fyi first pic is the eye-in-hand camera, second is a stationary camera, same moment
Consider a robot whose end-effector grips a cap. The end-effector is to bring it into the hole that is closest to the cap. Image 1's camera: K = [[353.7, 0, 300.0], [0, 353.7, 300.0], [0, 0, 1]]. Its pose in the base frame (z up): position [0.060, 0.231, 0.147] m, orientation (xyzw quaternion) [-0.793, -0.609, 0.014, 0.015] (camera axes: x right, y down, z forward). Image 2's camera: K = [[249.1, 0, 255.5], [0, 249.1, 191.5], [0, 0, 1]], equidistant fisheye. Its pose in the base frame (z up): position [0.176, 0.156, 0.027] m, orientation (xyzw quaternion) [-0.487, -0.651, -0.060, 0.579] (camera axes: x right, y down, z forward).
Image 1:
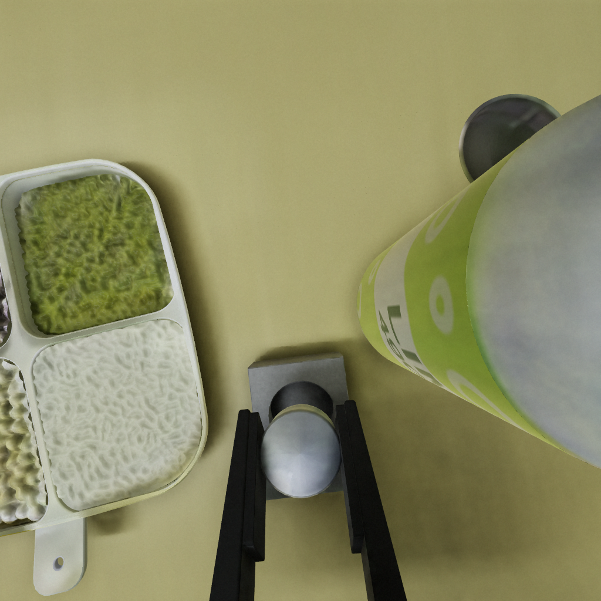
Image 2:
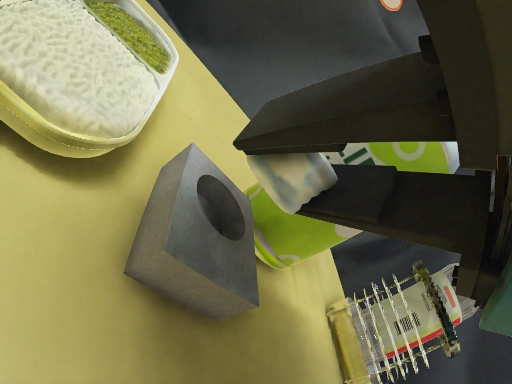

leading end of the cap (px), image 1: (301, 440)
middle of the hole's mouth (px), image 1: (302, 414)
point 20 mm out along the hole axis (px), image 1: (302, 428)
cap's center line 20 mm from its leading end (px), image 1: (300, 452)
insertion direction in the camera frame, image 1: [0.00, 0.04, 1.00]
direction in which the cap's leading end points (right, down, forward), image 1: [0.03, 0.19, 0.98]
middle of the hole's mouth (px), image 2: (222, 206)
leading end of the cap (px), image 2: (267, 184)
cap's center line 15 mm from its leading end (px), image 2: (300, 161)
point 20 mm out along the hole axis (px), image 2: (261, 183)
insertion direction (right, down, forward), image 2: [-0.81, 0.49, 0.32]
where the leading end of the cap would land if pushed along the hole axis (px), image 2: (221, 212)
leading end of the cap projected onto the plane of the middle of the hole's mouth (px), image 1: (301, 423)
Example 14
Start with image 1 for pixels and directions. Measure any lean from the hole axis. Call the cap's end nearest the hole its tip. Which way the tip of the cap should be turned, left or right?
It should be turned to the left.
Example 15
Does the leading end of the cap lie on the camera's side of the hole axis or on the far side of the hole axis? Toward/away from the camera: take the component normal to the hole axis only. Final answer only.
far side
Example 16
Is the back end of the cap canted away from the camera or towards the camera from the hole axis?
towards
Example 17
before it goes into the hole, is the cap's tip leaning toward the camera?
no
